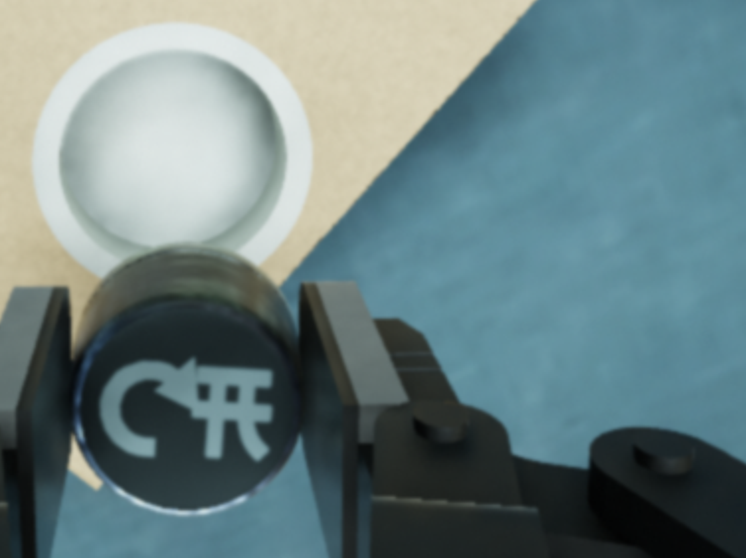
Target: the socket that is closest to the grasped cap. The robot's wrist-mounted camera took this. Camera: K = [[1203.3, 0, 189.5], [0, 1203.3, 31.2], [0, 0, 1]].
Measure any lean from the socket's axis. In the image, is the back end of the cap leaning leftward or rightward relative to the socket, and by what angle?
Leftward, 5°
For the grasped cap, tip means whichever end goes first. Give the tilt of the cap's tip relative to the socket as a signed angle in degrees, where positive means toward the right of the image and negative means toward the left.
+5°
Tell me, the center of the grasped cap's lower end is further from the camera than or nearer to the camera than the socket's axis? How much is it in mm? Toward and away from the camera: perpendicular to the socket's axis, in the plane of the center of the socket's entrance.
20.1 mm further
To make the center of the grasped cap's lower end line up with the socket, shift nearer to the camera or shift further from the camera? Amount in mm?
20.1 mm nearer
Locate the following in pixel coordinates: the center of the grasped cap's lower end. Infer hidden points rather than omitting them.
[186, 347]
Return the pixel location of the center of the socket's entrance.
[173, 161]
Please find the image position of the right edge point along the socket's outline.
[284, 136]
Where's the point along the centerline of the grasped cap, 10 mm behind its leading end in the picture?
[186, 379]
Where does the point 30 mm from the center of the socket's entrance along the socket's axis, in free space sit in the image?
[188, 220]
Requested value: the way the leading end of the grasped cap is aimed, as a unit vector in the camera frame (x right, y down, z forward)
[0.00, -0.15, 0.99]
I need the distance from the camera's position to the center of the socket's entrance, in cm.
18.6 cm
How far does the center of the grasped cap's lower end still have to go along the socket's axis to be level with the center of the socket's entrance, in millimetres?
22.8 mm
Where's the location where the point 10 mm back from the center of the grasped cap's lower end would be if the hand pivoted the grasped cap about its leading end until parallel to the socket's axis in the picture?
[192, 379]
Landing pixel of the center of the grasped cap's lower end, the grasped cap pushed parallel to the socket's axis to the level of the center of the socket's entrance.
[175, 288]
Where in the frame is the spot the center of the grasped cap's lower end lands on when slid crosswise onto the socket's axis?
[184, 204]
